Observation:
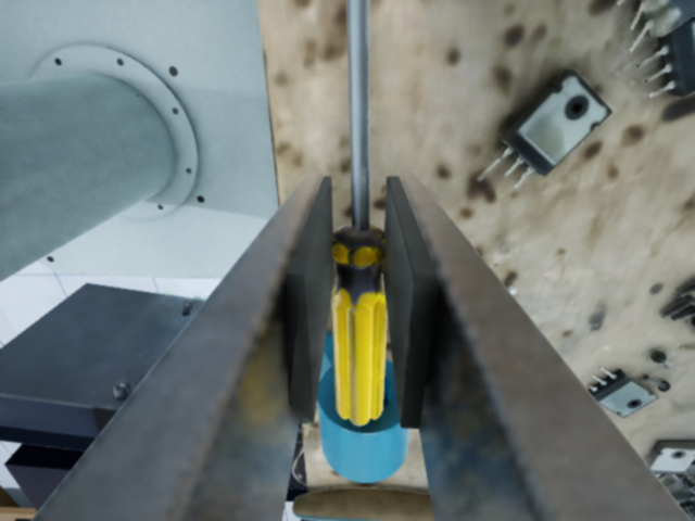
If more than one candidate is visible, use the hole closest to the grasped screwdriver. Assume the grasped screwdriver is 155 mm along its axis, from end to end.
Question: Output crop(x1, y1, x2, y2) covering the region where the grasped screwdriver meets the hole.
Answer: crop(220, 251, 490, 521)
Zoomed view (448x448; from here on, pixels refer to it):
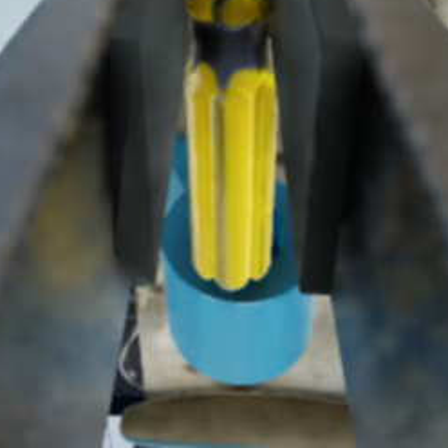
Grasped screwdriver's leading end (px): [231, 260]
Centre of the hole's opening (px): [240, 230]
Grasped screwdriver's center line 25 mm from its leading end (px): [230, 170]
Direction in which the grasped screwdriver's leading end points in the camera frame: [0.02, 0.89, 0.46]

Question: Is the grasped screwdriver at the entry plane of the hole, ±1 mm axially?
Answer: No
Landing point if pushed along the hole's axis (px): [231, 271]
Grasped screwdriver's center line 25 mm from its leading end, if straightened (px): [231, 175]

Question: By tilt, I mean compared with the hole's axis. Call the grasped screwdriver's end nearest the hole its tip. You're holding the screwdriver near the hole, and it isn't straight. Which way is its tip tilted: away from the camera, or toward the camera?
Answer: toward

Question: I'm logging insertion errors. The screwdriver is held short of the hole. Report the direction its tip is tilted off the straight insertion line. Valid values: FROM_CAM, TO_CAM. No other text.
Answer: TO_CAM

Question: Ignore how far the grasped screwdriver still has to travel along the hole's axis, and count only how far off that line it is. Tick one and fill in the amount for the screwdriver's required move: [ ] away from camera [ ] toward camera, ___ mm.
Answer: Away from camera, 11.0 mm
